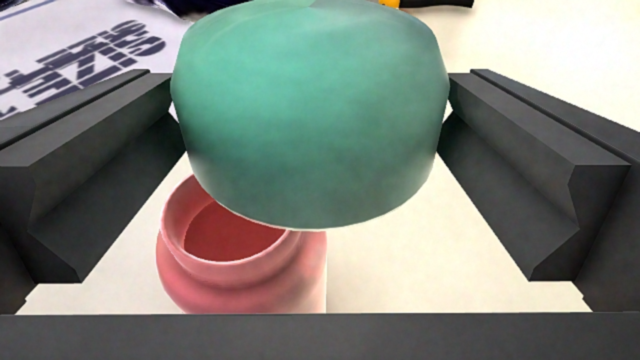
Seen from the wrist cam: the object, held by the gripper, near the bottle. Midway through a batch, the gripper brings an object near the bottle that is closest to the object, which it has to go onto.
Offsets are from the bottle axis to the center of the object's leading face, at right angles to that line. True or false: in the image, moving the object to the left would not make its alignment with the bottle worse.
True
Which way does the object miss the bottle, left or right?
right
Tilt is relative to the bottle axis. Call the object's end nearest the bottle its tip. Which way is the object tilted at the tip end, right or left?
Left
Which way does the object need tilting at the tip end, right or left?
Right
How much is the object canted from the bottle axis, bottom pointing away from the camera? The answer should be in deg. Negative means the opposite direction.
-6
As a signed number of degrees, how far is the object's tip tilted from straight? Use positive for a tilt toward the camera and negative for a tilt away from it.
+6°
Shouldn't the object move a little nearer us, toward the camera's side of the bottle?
No
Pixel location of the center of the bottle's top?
(231, 207)
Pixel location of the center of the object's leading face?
(311, 144)
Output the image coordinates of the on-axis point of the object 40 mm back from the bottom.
(308, 11)
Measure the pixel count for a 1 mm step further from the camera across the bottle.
2.0
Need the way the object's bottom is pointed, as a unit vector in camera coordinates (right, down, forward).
[0.00, 0.72, 0.69]
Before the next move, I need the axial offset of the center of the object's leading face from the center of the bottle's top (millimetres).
38.5 mm
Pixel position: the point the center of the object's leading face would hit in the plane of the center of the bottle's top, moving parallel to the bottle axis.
(313, 214)
